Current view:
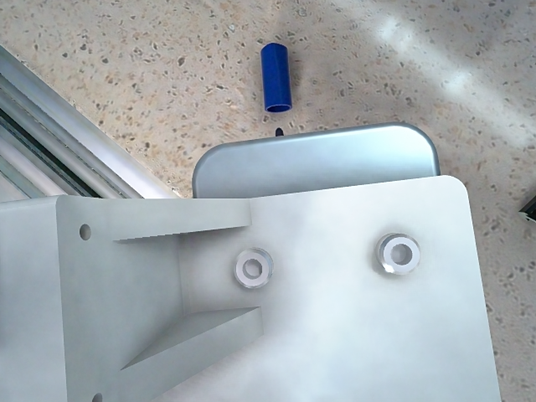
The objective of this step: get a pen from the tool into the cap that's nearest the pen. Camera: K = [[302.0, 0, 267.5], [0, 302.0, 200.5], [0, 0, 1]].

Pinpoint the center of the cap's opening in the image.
(278, 108)
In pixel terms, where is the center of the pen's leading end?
(278, 127)
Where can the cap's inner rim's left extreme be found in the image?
(267, 109)
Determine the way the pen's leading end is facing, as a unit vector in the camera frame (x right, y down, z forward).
[-0.09, -0.99, 0.04]
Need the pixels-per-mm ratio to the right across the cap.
1.8
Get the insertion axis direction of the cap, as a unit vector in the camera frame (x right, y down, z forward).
[-0.08, -1.00, 0.00]
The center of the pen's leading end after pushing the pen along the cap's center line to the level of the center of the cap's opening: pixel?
(276, 104)
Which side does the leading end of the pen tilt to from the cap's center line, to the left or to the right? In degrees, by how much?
left, 1°
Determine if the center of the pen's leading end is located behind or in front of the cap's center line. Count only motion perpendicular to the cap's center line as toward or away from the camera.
in front
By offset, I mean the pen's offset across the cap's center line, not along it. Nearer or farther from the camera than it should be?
nearer
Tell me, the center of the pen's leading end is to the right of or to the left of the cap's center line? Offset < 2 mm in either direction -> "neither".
neither
